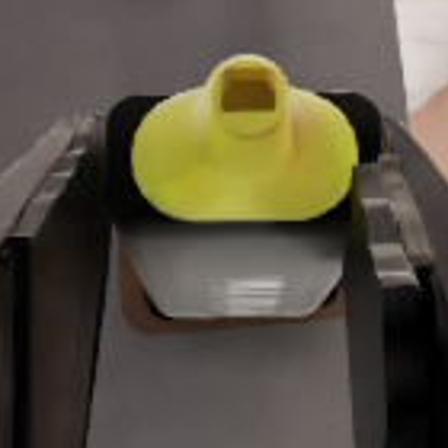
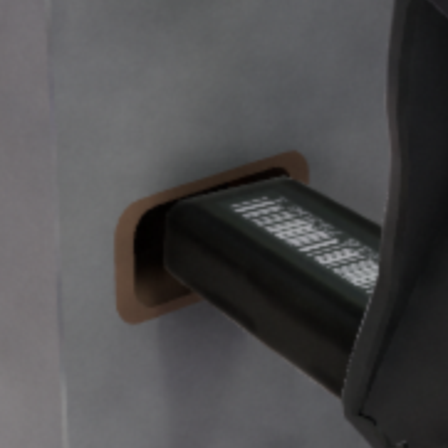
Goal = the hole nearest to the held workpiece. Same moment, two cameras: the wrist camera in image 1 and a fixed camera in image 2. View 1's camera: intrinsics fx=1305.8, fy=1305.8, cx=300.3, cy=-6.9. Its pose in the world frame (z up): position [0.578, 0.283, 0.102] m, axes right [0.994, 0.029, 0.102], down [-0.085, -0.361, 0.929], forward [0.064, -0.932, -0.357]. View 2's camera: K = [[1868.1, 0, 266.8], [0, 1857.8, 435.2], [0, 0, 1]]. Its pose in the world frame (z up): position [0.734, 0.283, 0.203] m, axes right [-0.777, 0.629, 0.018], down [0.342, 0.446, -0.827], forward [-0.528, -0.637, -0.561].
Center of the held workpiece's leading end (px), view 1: [238, 277]
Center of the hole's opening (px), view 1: [240, 257]
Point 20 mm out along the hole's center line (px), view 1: [238, 232]
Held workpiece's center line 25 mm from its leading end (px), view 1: [240, 246]
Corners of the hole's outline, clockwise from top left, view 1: [139, 209], [333, 193], [344, 305], [144, 323]
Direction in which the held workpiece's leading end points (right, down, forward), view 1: [-0.05, 0.37, 0.93]
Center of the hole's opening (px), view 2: [214, 236]
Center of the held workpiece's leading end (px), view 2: [224, 220]
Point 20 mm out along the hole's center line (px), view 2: [297, 287]
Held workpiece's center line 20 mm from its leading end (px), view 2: [306, 272]
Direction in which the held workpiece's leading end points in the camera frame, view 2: [-0.61, -0.46, 0.65]
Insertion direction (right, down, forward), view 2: [-0.63, -0.45, 0.64]
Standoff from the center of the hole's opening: 1.6 mm
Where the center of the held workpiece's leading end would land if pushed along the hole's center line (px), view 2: [217, 216]
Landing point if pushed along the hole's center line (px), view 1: [238, 279]

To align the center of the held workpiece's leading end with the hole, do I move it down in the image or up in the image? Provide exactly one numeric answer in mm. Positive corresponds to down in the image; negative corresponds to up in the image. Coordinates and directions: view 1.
-3.4

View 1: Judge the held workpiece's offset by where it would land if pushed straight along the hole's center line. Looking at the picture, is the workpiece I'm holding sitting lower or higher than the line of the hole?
lower

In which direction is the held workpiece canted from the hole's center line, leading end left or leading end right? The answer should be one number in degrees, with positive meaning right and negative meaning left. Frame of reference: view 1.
-1

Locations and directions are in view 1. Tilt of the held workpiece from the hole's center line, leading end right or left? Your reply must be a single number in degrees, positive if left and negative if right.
1

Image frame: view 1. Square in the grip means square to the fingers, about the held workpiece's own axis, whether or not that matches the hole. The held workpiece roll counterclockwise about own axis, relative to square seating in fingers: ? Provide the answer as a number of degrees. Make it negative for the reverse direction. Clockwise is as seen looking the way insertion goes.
1

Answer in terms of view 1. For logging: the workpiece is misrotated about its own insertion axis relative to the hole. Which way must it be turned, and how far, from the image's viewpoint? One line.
counterclockwise 4 degrees

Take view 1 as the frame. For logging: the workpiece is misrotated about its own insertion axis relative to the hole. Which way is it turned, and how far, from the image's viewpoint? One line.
clockwise 4 degrees

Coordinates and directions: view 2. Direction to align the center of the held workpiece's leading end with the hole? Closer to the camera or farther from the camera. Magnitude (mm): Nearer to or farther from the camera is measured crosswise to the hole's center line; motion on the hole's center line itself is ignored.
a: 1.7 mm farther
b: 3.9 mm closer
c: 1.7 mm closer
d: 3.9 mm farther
a

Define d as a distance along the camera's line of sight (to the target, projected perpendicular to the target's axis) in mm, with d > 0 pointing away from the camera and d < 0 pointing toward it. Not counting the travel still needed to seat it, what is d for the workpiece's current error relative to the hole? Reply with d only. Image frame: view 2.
-1.7

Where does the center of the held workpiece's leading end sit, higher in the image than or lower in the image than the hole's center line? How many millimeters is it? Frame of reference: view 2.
2.9 mm higher
